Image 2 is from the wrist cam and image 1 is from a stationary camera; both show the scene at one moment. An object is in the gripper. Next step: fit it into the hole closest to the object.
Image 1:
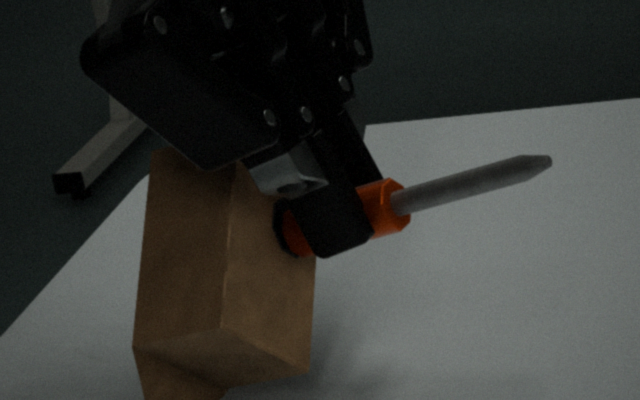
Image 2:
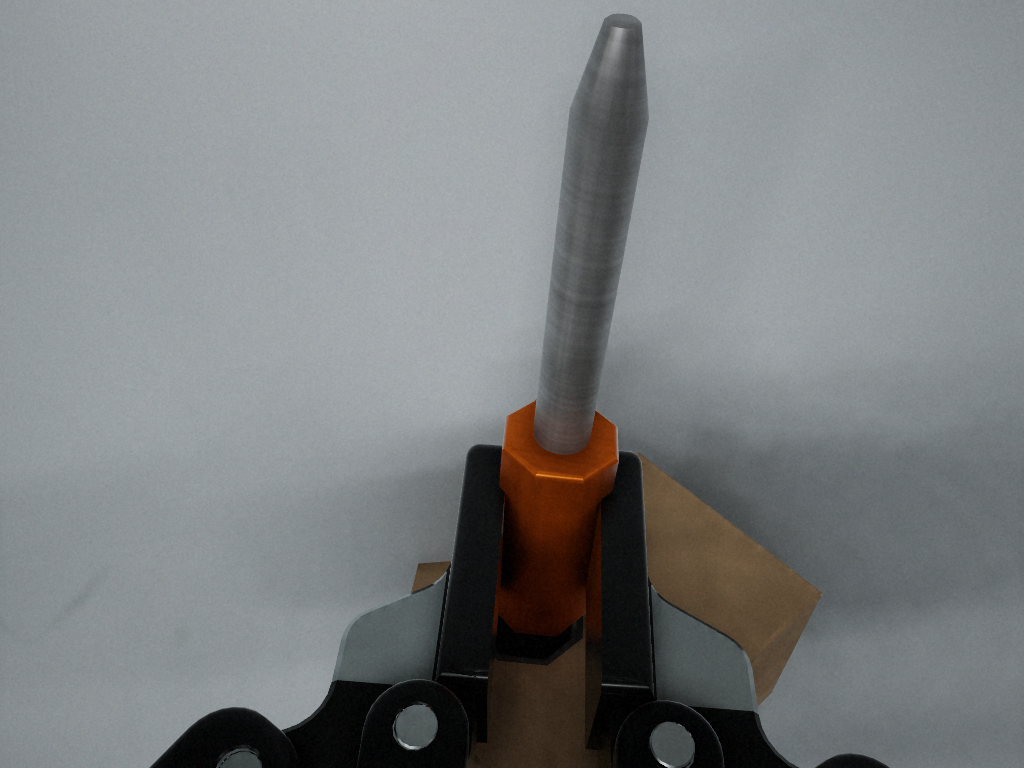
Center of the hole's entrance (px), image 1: (290, 226)
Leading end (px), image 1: (296, 232)
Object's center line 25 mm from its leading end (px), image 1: (358, 214)
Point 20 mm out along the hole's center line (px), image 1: (341, 214)
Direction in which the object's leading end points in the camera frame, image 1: [-0.79, 0.23, 0.57]
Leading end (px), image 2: (537, 595)
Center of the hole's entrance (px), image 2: (526, 611)
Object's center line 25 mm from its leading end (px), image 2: (551, 502)
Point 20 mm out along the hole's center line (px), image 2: (535, 537)
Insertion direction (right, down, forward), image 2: [-0.06, 0.76, 0.64]
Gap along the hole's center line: 2 mm
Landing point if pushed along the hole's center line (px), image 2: (536, 603)
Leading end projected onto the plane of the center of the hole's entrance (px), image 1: (290, 233)
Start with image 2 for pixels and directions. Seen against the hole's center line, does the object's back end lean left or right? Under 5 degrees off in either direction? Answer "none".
none
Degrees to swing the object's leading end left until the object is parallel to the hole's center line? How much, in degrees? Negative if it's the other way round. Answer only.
-0.5
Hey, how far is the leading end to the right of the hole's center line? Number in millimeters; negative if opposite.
2
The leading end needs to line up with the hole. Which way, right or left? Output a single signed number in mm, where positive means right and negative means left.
-2
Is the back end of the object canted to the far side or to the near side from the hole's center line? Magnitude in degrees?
2.0 degrees to the near side
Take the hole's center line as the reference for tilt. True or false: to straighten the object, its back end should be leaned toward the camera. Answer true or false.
false
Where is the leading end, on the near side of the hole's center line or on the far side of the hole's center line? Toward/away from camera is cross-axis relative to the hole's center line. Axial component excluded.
Far side
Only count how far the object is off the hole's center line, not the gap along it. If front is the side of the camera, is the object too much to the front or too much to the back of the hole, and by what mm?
Too much to the back, 2 mm.
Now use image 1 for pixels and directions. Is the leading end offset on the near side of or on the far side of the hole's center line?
Near side
